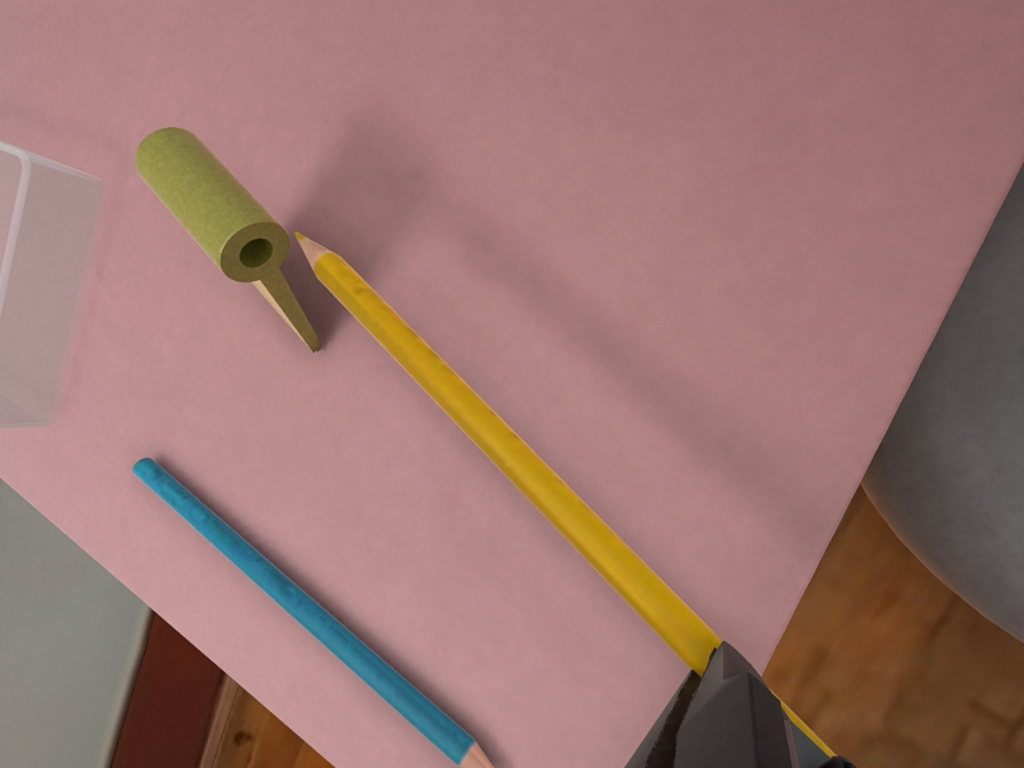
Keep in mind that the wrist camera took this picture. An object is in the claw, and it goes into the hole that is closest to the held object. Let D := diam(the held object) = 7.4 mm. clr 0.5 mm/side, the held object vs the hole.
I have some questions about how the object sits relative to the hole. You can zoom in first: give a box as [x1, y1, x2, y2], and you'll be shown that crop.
[230, 140, 410, 320]
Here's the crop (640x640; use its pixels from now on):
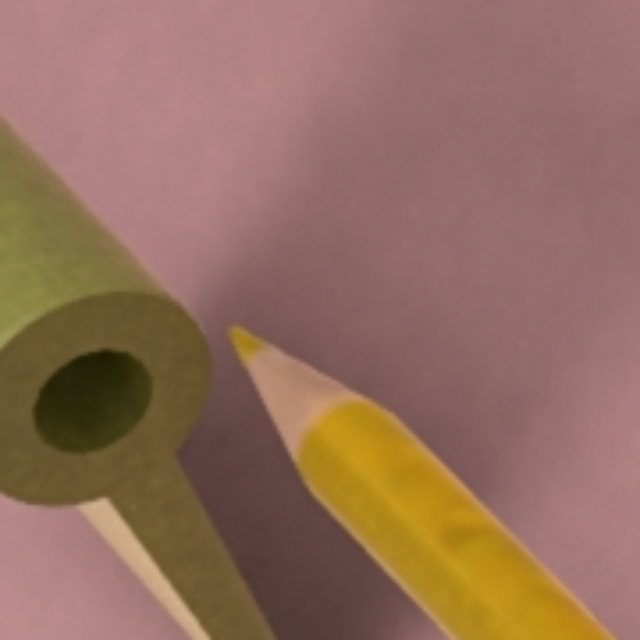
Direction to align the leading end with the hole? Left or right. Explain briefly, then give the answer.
Leading end at (232, 330), hole at (93, 402)
Gap along the axis ≈ 0.3 mm
Pushed straight in, it lands at (230, 327)
Its miss has a component of 151.2 px right
Scale that way ≈ 14.95 px/mm
Offset = 151.2 / 14.95 = 10.1 mm
So: Left
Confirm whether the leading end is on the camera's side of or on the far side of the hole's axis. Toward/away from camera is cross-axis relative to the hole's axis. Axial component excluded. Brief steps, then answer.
Leading end at (232, 330), hole at (93, 402)
Gap along the axis ≈ 0.3 mm
Pushed straight in, it lands at (230, 327)
Its miss has a component of 28.6 px away from the camera
Scale that way ≈ 10.92 px/mm
Offset = 28.6 / 10.92 = 2.6 mm
So: Far side
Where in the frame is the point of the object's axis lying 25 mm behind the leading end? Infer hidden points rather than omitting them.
(451, 554)
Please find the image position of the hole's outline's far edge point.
(127, 435)
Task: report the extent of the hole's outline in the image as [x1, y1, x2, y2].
[32, 349, 152, 453]
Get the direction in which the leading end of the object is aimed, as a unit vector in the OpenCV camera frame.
[-0.68, -0.66, 0.31]
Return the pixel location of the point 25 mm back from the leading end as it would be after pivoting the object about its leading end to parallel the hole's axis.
(450, 558)
